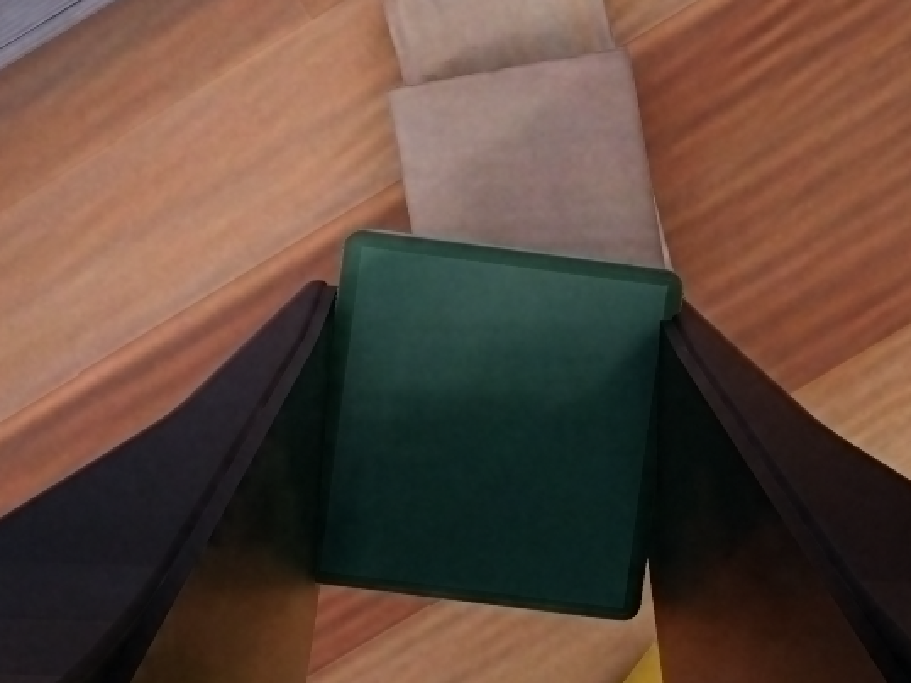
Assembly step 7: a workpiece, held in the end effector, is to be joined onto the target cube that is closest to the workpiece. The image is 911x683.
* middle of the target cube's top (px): (529, 194)
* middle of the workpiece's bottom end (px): (485, 389)
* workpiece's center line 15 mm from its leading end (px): (489, 409)
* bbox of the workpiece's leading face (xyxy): [328, 227, 643, 549]
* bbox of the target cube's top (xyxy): [384, 44, 672, 342]
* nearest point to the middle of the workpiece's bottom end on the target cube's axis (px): (540, 210)
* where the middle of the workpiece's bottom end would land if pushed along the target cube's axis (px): (482, 350)
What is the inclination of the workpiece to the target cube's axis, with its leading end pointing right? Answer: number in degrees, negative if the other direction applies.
-0.3
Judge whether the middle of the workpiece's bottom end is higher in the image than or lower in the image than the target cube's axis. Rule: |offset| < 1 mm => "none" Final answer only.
lower
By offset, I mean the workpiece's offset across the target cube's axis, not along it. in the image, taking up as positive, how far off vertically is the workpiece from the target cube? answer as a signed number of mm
-18.2 mm
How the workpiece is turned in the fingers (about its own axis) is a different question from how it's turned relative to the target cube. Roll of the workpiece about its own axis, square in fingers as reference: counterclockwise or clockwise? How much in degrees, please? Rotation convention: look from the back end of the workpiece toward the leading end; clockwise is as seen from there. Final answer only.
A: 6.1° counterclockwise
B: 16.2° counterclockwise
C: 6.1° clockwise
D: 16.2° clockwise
C
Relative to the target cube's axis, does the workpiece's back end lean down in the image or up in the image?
up
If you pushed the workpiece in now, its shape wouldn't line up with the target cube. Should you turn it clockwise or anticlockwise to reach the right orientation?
Turn it anticlockwise.
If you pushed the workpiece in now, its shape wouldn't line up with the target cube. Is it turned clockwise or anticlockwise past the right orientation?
It's turned clockwise past it.
